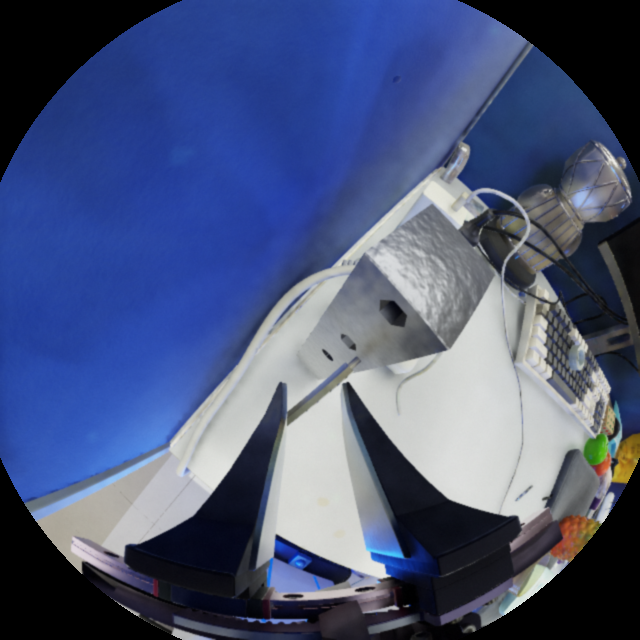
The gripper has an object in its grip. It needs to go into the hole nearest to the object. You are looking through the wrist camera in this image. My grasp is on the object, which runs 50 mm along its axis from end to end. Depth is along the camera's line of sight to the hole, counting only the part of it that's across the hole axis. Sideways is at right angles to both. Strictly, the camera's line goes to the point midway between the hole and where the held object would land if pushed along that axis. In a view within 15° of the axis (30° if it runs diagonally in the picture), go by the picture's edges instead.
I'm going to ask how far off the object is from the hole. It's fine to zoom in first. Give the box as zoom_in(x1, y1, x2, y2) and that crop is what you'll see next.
zoom_in(300, 310, 410, 420)
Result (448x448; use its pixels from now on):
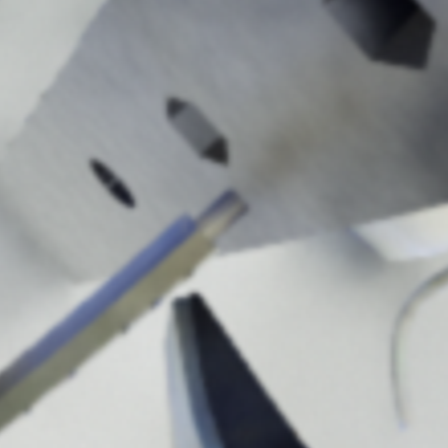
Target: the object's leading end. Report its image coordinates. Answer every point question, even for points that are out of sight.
[240, 198]
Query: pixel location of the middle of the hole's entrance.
[196, 131]
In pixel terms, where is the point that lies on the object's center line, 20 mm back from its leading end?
[90, 329]
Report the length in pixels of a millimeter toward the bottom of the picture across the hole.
10.1
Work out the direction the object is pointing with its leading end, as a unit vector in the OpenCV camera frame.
[0.74, -0.67, 0.01]
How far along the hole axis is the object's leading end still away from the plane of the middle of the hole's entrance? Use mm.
1.1 mm
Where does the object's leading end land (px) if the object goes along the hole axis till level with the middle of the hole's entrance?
[247, 190]
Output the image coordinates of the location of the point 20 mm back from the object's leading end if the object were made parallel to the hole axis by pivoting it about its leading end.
[94, 337]
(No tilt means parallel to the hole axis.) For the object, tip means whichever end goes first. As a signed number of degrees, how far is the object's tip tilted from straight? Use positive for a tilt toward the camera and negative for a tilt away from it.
+18°
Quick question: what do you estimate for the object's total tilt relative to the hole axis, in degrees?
18
